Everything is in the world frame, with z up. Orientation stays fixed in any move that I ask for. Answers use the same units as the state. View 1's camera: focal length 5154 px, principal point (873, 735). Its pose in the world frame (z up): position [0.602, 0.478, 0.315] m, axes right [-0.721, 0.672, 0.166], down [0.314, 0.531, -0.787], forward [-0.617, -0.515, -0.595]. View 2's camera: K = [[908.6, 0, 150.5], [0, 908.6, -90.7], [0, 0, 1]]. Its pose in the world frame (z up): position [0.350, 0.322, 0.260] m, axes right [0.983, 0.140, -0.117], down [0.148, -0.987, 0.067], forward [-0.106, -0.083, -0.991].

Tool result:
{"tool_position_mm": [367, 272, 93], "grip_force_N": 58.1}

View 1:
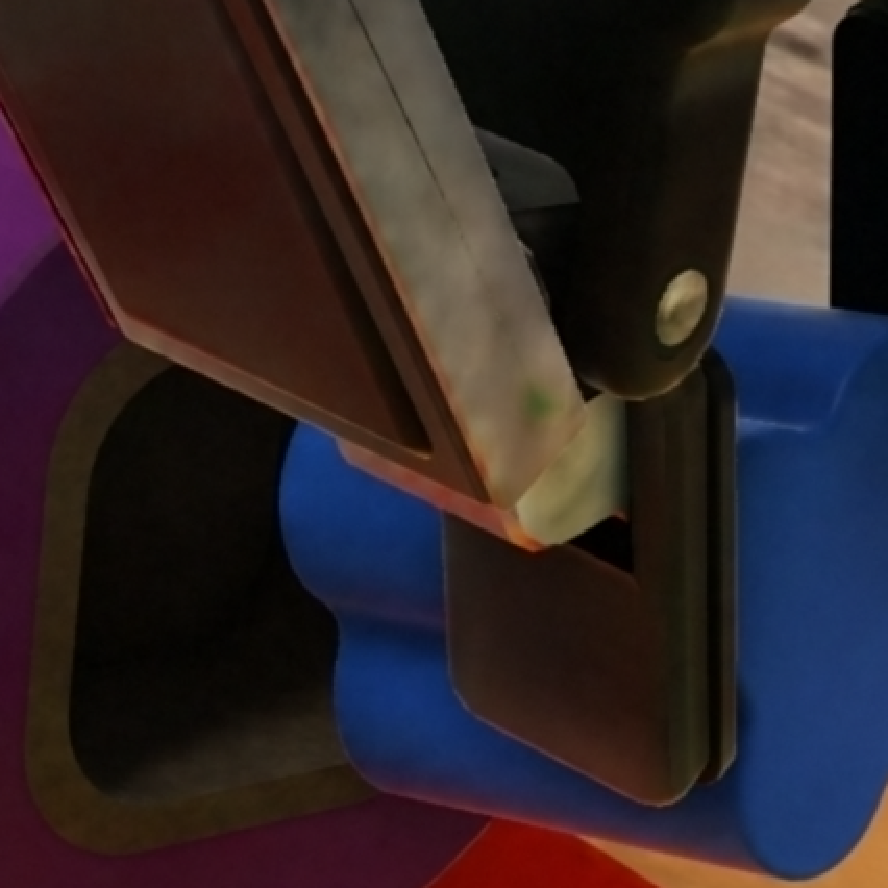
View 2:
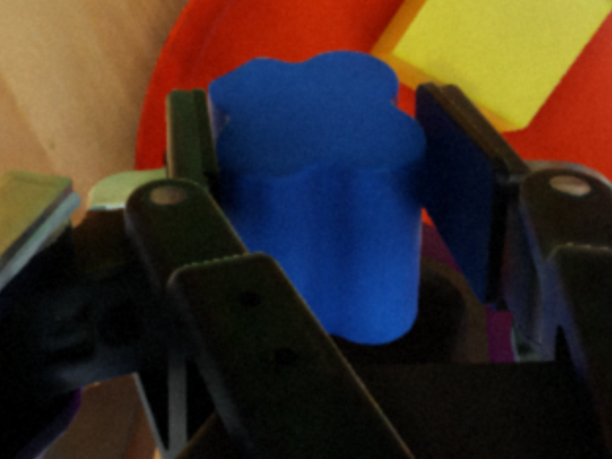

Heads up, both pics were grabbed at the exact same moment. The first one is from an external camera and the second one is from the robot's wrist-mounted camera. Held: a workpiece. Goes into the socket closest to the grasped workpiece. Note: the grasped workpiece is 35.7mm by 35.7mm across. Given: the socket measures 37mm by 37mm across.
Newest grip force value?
58.1 N

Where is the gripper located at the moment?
[367, 272, 93]
